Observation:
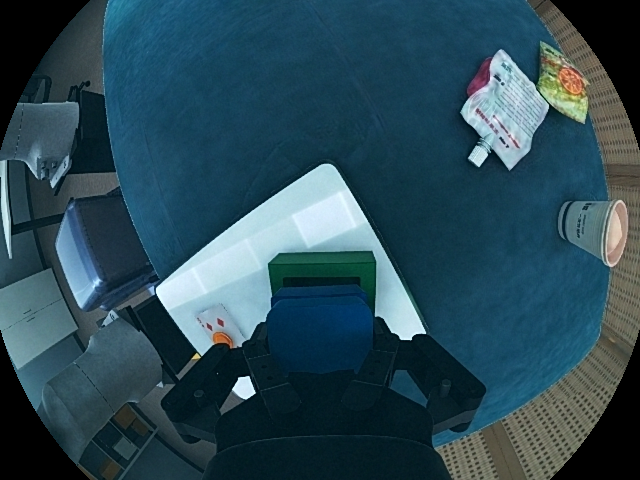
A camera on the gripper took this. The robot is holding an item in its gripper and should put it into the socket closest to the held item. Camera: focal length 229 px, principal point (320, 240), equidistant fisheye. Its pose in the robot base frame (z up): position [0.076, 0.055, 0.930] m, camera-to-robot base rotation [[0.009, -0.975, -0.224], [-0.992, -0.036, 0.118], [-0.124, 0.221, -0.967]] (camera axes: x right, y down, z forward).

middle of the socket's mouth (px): (322, 311)
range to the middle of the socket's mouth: 20.7 cm
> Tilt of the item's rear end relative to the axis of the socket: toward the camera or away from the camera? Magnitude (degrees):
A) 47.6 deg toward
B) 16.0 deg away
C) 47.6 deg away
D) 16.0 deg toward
D
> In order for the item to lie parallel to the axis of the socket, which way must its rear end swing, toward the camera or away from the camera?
away
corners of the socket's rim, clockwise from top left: (282, 277), (360, 276), (359, 341), (290, 339)
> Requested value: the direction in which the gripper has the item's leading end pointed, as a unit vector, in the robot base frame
[-0.26, 0.12, -0.96]
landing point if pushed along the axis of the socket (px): (323, 311)
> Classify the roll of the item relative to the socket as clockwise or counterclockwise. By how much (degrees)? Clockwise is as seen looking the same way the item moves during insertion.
counterclockwise, 0.3 deg
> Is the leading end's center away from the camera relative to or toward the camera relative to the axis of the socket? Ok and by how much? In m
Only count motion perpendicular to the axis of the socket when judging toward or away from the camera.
away, 0.0002 m
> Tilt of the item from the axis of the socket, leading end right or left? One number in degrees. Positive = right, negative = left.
-4.2
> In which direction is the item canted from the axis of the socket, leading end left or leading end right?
left
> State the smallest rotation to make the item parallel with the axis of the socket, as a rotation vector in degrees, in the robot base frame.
[-7, -15, 0]
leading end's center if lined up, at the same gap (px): (320, 322)
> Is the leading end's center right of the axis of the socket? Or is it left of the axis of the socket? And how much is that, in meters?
right, 0.0003 m
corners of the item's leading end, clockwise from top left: (279, 287), (357, 283), (358, 353), (285, 357)
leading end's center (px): (320, 323)
